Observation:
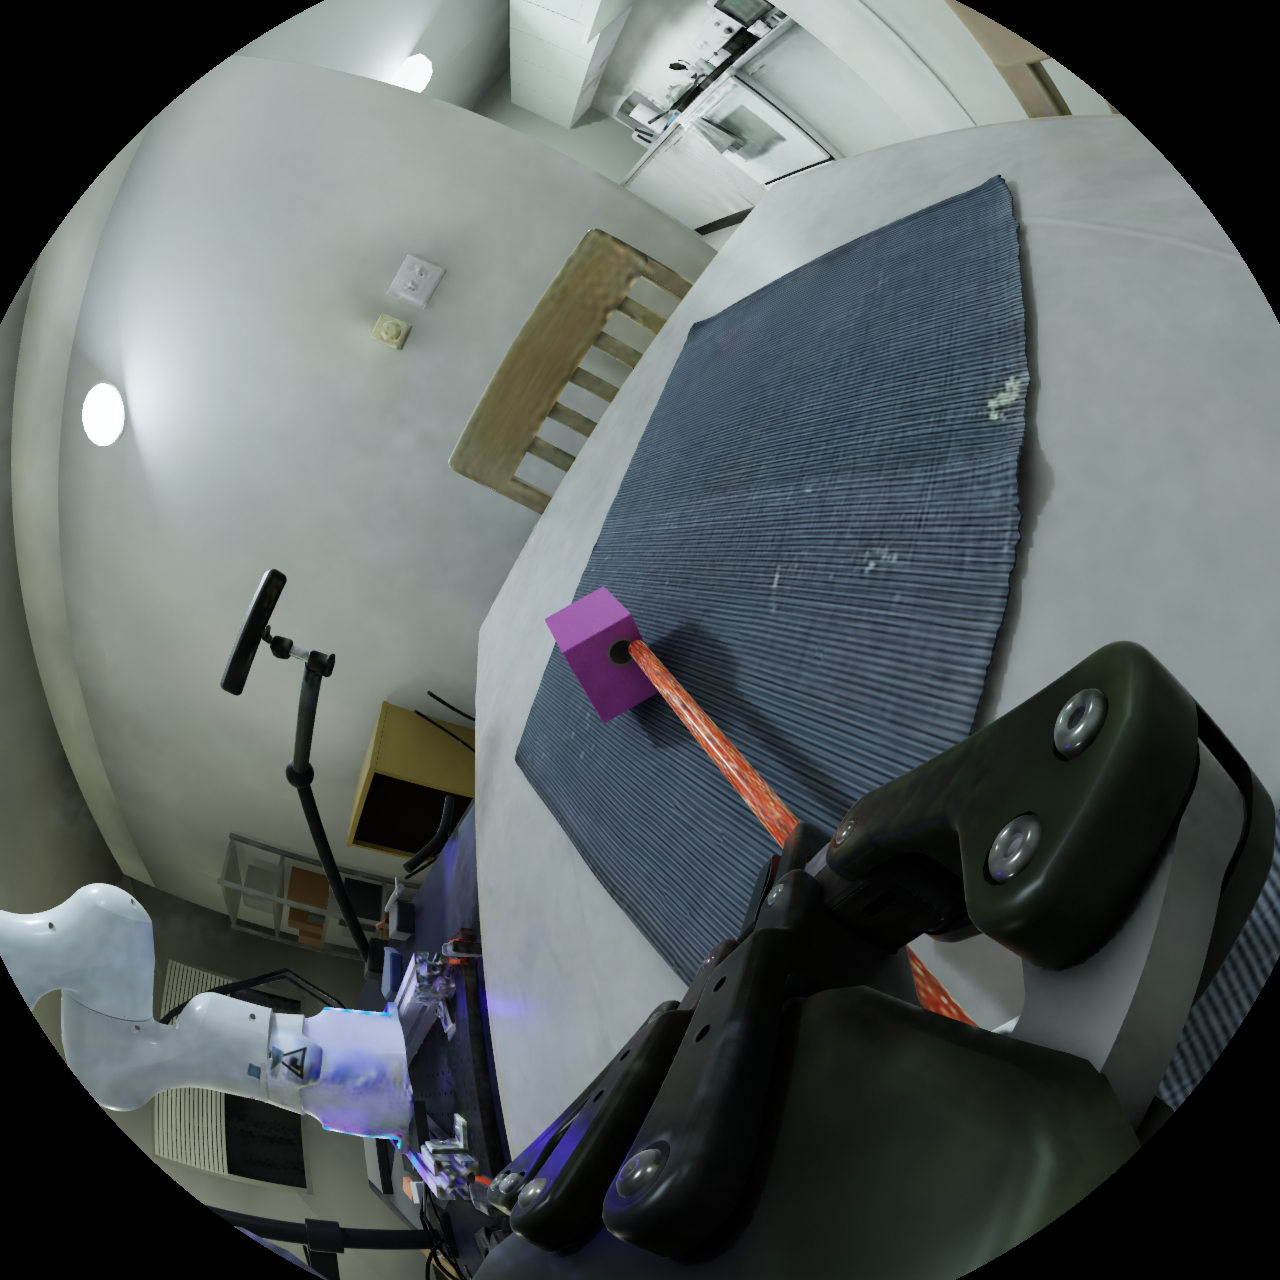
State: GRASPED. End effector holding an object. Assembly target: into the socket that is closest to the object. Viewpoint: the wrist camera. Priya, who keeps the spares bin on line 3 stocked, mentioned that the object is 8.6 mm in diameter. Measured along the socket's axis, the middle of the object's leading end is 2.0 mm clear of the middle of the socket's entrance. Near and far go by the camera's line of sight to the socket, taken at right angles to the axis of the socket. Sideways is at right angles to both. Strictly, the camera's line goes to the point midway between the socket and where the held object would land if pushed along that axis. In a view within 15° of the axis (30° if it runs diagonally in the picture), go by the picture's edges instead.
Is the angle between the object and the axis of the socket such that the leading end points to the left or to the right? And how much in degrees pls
right, 1°
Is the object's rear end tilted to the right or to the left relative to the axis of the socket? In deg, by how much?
left, 1°
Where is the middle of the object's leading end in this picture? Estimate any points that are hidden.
(636, 648)
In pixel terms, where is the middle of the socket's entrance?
(622, 652)
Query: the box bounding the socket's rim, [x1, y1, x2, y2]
[609, 640, 634, 663]
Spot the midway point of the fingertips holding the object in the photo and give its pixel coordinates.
(810, 859)
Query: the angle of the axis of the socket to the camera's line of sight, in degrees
31°
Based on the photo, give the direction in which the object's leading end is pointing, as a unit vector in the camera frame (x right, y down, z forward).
[-0.34, -0.39, 0.86]
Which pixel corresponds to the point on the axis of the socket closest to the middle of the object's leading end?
(623, 654)
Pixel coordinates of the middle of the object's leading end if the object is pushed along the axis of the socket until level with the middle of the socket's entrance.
(635, 646)
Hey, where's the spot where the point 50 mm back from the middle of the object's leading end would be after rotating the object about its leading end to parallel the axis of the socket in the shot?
(680, 698)
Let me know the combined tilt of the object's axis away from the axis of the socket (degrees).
1°
